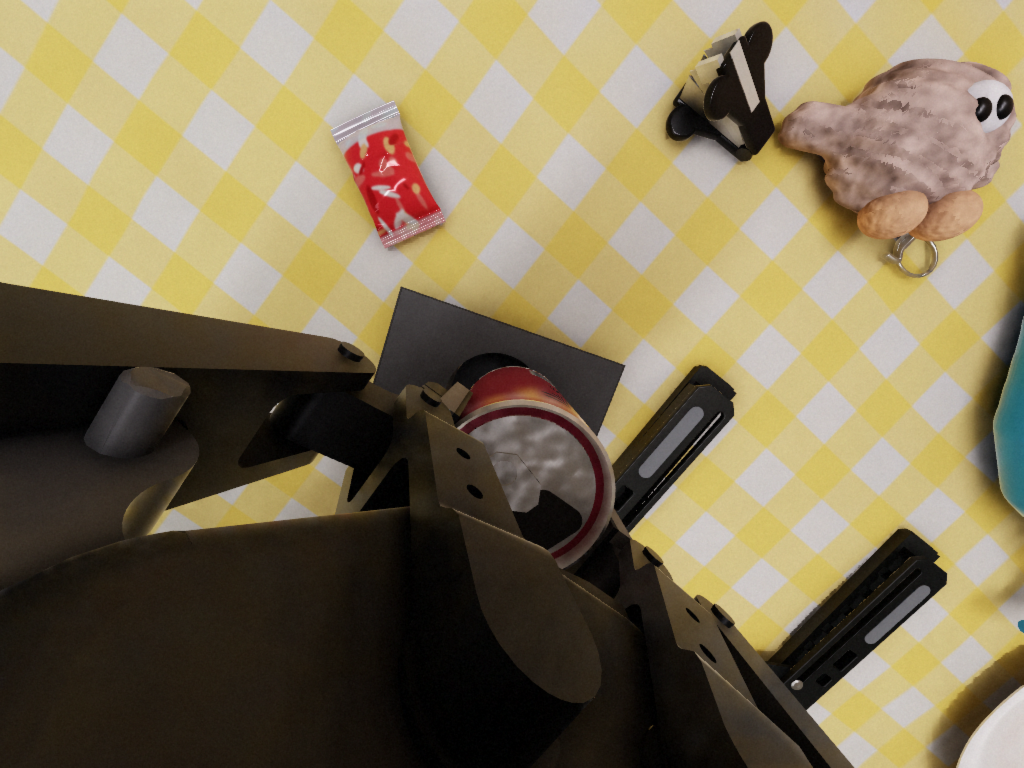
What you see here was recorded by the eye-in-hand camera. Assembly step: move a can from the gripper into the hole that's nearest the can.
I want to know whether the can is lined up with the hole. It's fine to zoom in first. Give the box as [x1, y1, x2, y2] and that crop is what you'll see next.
[410, 240, 640, 470]
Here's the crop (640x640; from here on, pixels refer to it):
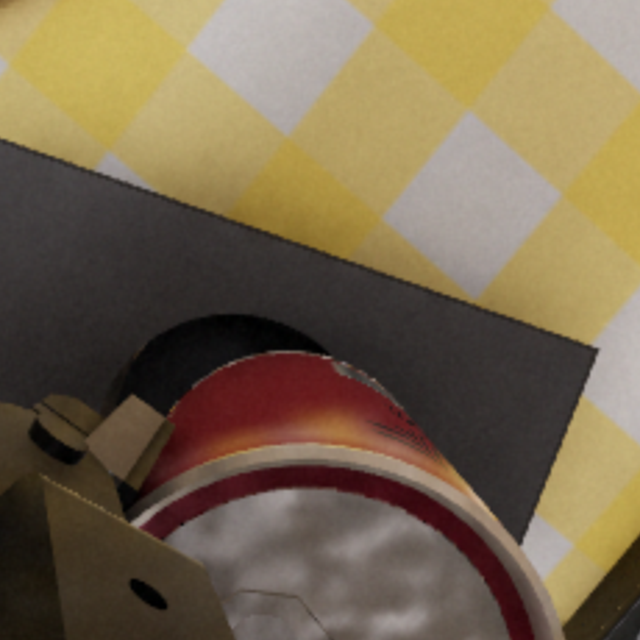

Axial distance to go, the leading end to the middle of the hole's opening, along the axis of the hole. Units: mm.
Can't tell exactly from nearly end-on: roughly 1 to 21 mm. A side view would help.

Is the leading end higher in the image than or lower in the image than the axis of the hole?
lower

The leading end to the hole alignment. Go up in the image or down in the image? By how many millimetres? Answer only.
up, 5 mm
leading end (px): (287,490)
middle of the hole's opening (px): (232,451)
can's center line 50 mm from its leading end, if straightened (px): (294,588)

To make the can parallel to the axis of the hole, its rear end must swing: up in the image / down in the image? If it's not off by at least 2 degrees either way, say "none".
none
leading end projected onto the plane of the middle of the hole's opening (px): (286,479)
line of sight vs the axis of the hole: 13 degrees
